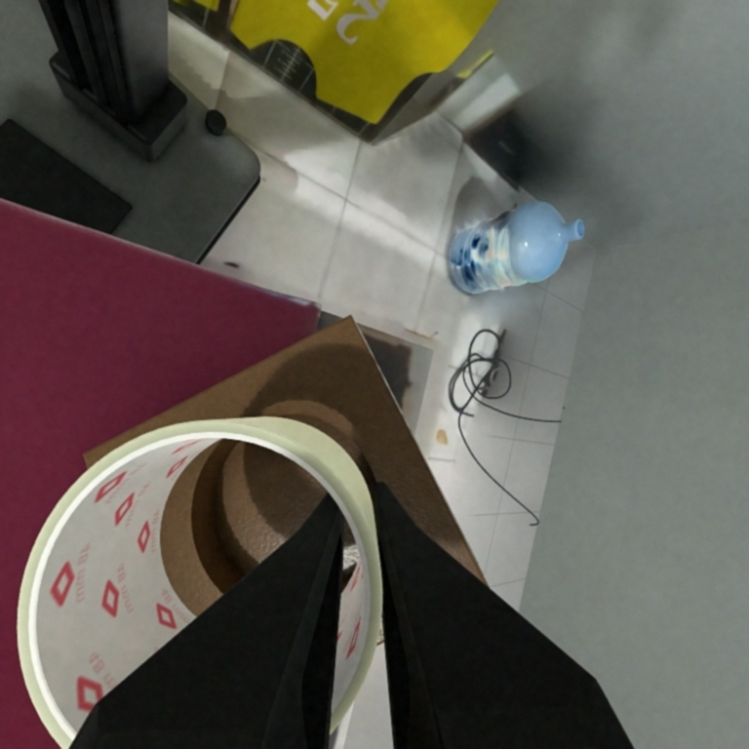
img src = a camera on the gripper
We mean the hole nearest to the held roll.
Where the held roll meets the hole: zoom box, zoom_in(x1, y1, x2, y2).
zoom_in(60, 280, 480, 700)
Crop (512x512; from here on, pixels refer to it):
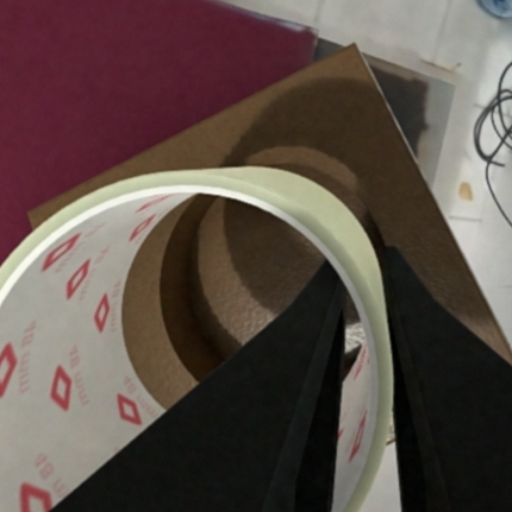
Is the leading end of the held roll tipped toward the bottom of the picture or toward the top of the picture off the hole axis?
Up
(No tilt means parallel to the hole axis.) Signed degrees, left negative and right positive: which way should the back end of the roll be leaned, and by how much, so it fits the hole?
-9°
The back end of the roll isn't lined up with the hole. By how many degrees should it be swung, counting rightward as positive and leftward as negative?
-9°
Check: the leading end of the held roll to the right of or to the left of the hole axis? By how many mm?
Right, 2.0 mm
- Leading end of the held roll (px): [247, 303]
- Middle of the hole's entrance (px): [271, 281]
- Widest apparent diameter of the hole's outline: 252 px
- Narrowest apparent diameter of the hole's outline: 231 px
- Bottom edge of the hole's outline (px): [266, 413]
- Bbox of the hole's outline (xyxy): [160, 161, 391, 413]
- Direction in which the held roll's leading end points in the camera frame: [-0.04, 0.11, 0.99]
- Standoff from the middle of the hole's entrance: 24.6 mm
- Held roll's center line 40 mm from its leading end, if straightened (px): [164, 362]
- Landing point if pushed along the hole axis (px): [276, 282]
